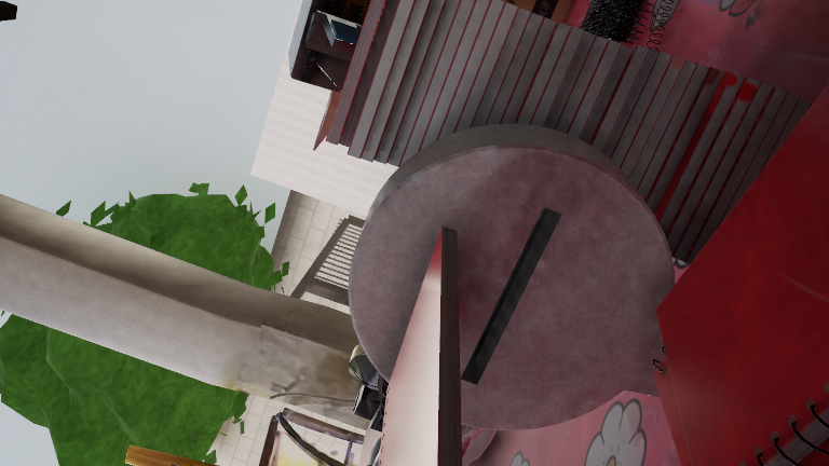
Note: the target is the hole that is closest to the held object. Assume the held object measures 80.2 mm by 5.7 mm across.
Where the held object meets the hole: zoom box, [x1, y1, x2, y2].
[220, 46, 640, 466]
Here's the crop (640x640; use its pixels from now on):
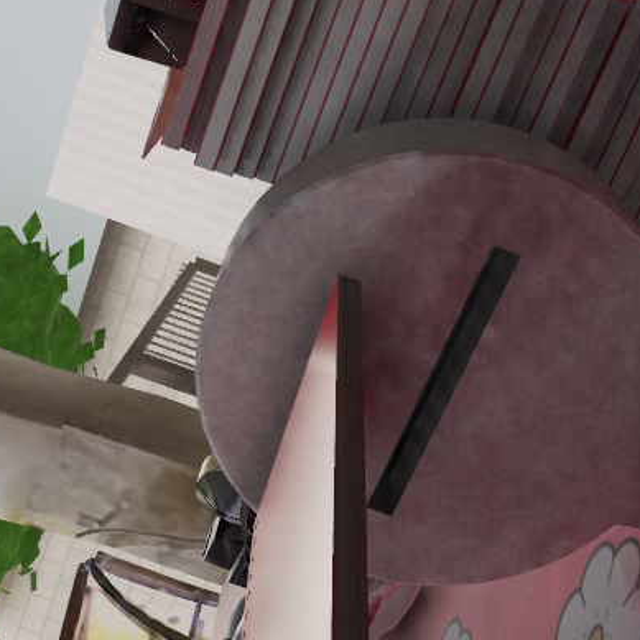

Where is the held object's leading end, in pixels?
[303, 409]

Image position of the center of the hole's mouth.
[439, 389]

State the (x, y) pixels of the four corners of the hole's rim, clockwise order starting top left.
[493, 245], [521, 255], [391, 516], [366, 507]

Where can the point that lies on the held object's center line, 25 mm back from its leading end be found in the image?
[299, 474]

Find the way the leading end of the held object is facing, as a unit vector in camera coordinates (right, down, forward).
[0.04, -0.49, 0.87]

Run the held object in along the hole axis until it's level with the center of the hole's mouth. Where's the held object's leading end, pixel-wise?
[305, 397]

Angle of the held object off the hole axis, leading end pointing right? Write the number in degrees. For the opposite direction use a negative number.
-1

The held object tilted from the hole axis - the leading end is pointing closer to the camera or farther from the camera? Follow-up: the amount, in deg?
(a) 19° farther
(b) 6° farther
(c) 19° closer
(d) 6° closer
d

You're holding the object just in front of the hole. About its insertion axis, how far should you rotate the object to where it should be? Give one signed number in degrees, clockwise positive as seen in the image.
+5°

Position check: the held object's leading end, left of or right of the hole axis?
Left

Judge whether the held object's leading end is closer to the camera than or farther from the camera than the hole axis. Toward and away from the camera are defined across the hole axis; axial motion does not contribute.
Farther
